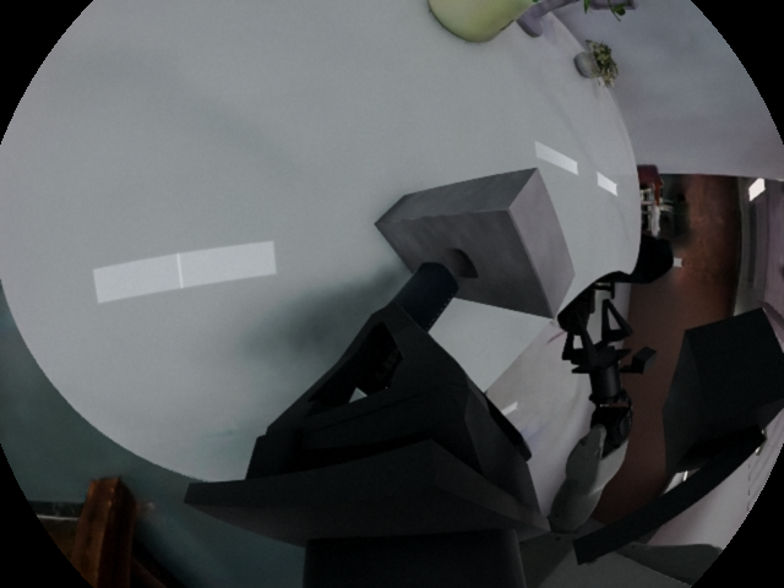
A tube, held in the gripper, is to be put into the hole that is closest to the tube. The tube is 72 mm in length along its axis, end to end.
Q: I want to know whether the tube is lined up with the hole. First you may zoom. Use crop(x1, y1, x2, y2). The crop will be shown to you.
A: crop(320, 180, 520, 380)
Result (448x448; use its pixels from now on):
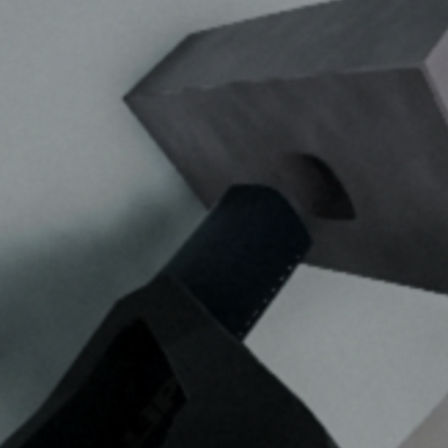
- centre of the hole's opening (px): (314, 187)
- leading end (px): (272, 216)
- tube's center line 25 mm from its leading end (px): (212, 294)
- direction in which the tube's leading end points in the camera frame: [0.60, -0.72, 0.35]
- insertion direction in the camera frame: [0.63, -0.72, 0.28]
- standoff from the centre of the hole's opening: 0.0111 m
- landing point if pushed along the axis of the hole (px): (298, 184)
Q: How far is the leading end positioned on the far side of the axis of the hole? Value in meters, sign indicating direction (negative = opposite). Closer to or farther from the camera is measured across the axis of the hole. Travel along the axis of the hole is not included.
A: 0.0043
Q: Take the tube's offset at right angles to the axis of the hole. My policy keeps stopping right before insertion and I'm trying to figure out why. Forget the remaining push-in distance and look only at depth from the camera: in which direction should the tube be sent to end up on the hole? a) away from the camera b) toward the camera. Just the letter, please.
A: b
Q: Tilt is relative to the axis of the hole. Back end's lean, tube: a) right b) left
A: a
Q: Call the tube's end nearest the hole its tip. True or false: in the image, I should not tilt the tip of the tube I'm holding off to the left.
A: True
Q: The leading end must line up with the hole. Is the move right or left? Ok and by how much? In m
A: 0.0035 m right
